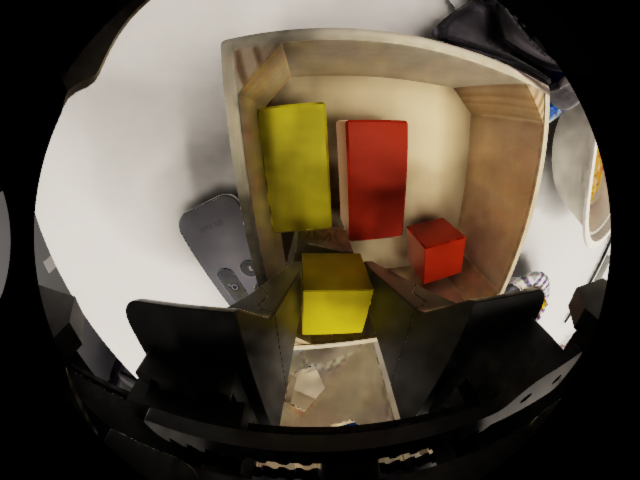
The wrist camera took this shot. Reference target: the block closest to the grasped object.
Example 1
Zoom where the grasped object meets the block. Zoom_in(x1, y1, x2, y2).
zoom_in(250, 190, 420, 360)
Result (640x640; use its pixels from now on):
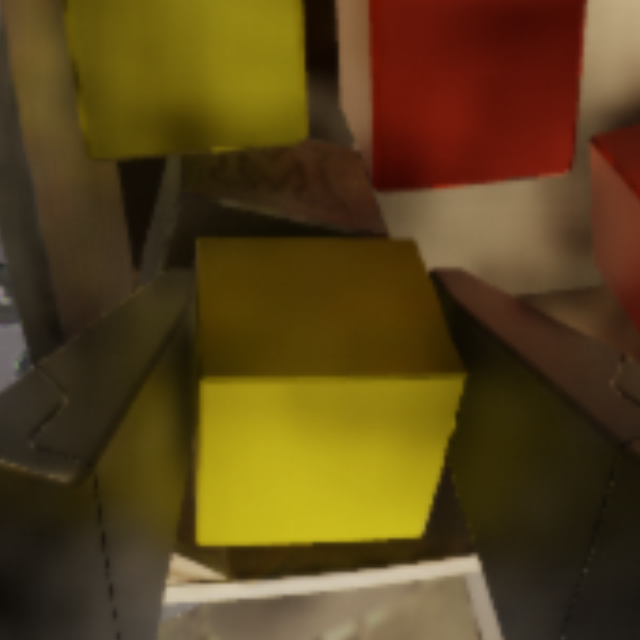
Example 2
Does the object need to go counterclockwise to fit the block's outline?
No
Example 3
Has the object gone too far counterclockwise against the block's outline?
Yes
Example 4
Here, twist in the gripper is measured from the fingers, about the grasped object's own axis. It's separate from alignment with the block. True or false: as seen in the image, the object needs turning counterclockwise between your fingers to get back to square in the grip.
True
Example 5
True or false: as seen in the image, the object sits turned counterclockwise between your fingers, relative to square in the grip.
False
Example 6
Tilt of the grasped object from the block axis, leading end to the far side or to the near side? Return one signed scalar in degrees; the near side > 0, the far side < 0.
+1.7
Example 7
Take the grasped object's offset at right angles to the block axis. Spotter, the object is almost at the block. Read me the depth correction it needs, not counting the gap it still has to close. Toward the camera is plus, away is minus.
+3.4 mm
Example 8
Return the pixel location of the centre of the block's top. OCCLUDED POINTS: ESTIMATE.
[258, 303]
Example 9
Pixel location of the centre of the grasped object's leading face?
[298, 323]
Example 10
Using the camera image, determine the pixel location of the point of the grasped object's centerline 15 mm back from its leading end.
[311, 398]
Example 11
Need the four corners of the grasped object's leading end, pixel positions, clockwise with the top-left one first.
[195, 235], [416, 236], [385, 396], [192, 399]
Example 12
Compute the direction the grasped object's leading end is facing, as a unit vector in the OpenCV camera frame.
[-0.08, -0.50, 0.86]
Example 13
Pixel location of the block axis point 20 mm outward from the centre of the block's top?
[270, 402]
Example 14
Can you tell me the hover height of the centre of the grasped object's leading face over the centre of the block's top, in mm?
1.2
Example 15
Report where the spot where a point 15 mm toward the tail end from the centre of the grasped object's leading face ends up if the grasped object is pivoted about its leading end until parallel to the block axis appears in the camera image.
[310, 395]
